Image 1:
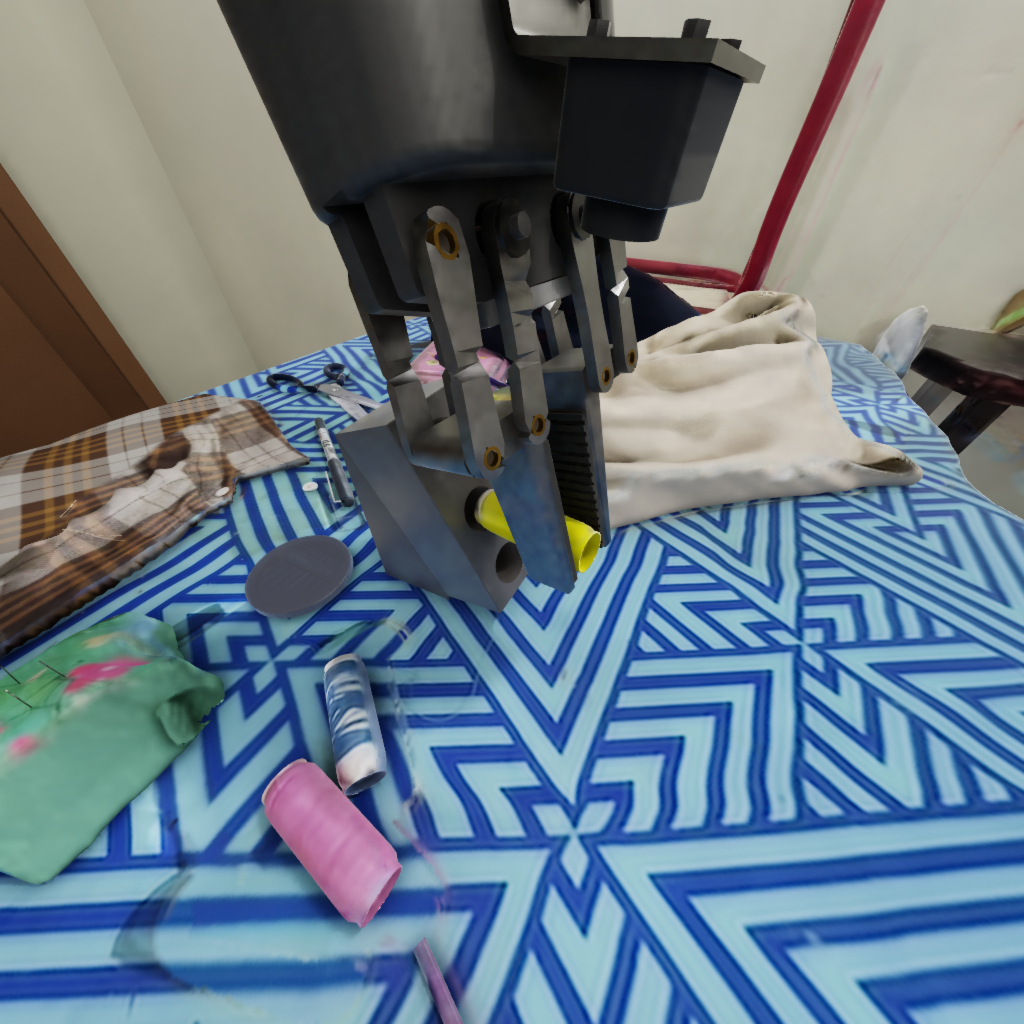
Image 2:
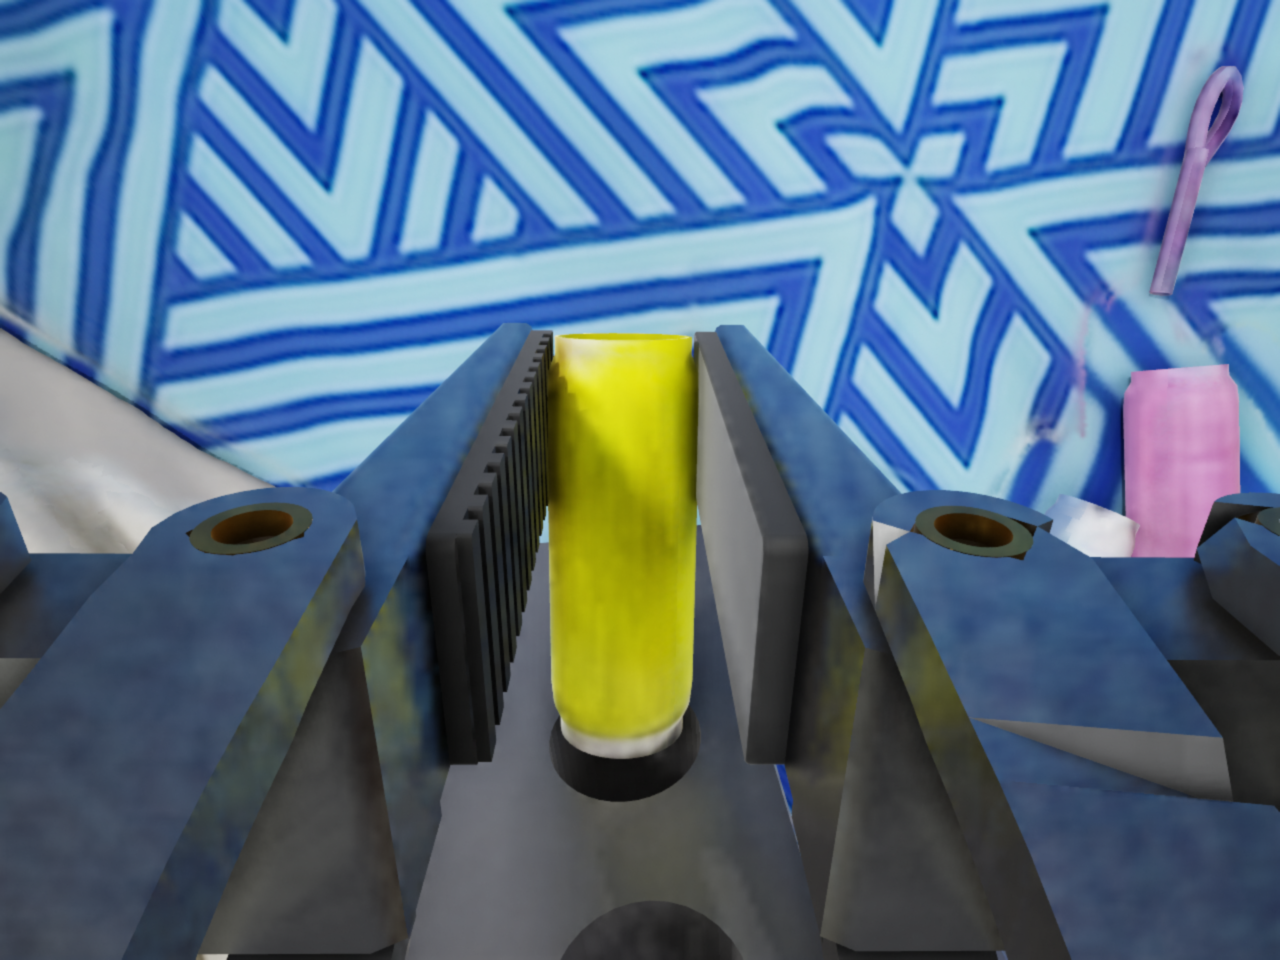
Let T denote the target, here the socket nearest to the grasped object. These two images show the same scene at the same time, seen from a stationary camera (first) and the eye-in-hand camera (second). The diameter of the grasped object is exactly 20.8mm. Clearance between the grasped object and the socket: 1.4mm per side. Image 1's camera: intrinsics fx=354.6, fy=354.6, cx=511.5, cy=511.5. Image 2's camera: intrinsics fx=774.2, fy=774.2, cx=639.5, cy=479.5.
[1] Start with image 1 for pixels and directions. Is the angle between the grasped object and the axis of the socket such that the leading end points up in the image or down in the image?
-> up
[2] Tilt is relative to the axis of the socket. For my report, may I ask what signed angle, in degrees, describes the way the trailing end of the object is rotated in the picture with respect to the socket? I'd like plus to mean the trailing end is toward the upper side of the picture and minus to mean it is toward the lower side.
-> -16°
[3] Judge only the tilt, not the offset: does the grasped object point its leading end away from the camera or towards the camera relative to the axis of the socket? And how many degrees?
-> towards, 6°
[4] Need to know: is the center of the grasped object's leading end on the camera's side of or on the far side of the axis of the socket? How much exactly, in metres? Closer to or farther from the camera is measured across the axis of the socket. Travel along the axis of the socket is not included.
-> camera's side, 0.0012 m
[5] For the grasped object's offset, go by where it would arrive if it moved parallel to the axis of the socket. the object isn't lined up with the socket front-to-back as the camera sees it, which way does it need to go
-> back, away from the camera
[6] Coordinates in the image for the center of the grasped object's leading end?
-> (487, 506)
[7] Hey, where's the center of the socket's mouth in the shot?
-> (481, 509)
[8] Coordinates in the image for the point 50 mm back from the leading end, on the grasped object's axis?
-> (574, 545)
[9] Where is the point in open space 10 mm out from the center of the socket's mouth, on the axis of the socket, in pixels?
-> (496, 510)
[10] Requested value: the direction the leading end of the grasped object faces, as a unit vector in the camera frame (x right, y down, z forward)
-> [-0.77, -0.34, 0.54]
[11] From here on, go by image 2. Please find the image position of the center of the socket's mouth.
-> (624, 736)
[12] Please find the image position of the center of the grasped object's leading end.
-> (621, 723)
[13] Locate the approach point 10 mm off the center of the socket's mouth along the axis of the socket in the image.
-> (619, 689)
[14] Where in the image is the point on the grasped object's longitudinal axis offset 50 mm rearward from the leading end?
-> (623, 390)
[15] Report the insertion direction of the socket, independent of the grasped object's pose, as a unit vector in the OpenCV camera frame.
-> [0.08, 0.86, 0.50]
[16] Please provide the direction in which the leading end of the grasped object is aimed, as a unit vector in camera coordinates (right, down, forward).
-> [-0.01, 0.97, 0.23]
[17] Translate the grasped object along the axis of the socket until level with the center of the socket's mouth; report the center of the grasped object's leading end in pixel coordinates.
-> (624, 746)
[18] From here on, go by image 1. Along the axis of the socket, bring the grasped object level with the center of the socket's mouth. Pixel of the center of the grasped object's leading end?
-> (480, 506)
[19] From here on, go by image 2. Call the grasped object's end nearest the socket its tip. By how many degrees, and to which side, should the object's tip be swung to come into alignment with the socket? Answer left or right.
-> 7 degrees, right
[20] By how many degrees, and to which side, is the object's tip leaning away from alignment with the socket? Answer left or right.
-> 7 degrees, left
